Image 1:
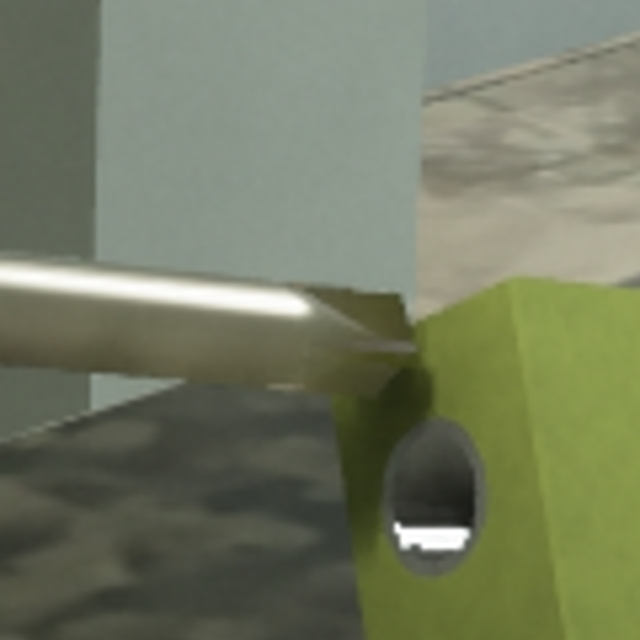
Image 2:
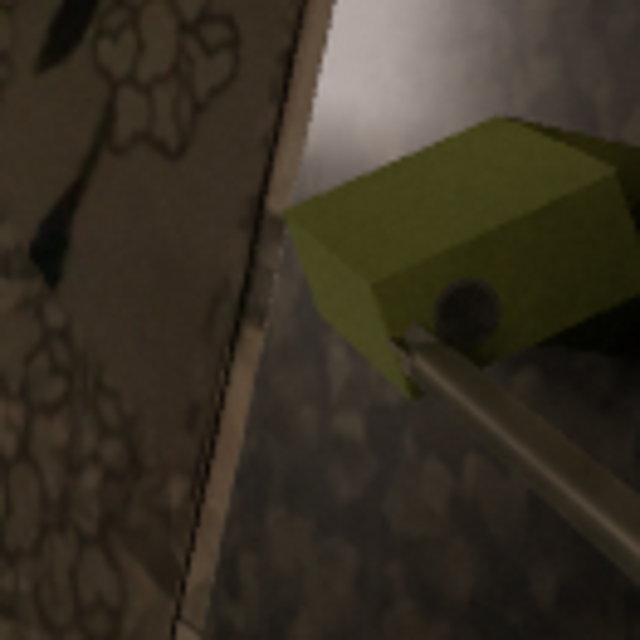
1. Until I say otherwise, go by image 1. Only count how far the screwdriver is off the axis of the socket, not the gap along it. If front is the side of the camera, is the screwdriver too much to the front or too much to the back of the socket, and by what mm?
Too much to the back, 3 mm.
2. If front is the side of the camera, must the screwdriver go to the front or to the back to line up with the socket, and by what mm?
To the front, 3 mm.
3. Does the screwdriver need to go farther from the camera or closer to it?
Closer to the camera, by 3 mm.
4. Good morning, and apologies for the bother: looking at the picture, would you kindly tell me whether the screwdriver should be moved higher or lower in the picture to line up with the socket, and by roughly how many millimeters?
Lower, by 8 mm
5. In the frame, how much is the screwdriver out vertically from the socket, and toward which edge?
8 mm, toward the top edge
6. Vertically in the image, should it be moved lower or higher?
Lower
